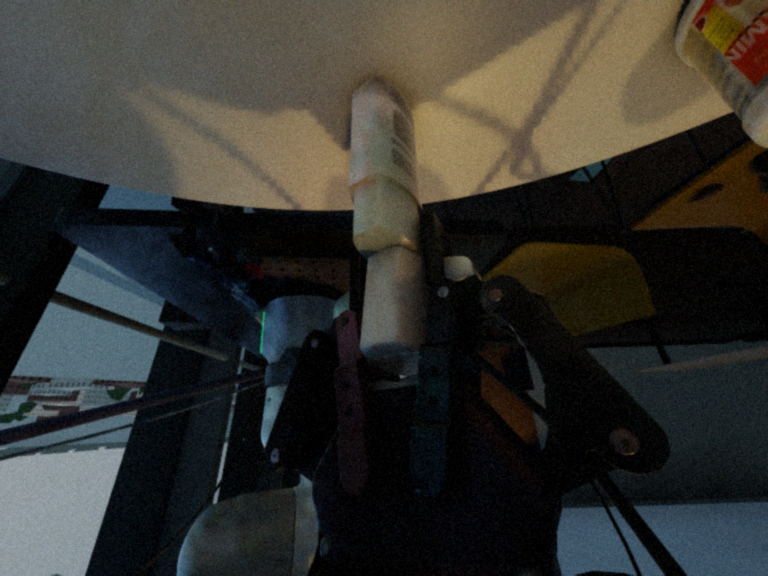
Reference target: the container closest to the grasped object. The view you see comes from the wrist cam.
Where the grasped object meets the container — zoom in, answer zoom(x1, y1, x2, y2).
zoom(270, 160, 520, 410)
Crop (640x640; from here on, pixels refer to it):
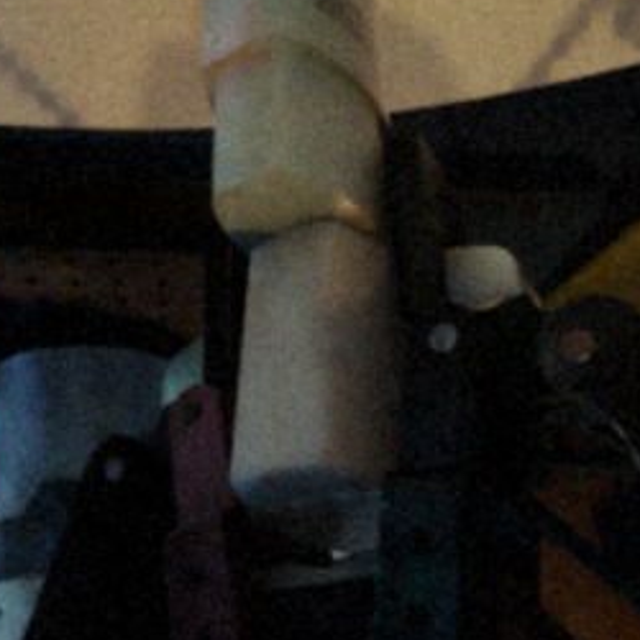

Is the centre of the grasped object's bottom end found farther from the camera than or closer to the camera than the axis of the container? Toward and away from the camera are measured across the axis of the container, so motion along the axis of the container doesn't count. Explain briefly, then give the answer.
Leading end at x=350, y=300, container at x=309, y=238
Gap along the axis ≈ 5.4 mm
Pushed straight on, it lands at x=348, y=275
Its miss has a component of 38.9 px farther from the camera
Scale that way ≈ 2.75 px/mm
Offset = 38.9 / 2.75 = 14.1 mm
Answer: farther

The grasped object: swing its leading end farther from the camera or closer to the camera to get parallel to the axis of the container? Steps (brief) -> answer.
If it were straight, the grasped object would be seen about 63° from end-on
It's seen about 55° from end-on
Its rear end leans 63 - 55 = 8° closer to the camera, so its leading end points farther from the camera
Answer: closer

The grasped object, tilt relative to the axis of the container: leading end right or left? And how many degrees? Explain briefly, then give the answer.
Leading end at x=350, y=300
30 mm back along its center line: x=349, y=445
If it were straight, that would be at x=361, y=452
The difference has a component of 11.7 px left
At about 5.81 px/mm, that's 11.7 / 5.81 = 2.0 mm
Its rear end leans asin(2.0 / 30) = 4° that way, so its leading end points right
Answer: right, 4°

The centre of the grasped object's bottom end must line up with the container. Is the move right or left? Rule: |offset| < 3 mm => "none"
left

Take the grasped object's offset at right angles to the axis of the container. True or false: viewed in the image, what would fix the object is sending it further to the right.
False

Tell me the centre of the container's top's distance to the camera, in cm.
12.8 cm

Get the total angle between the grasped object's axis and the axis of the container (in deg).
8°
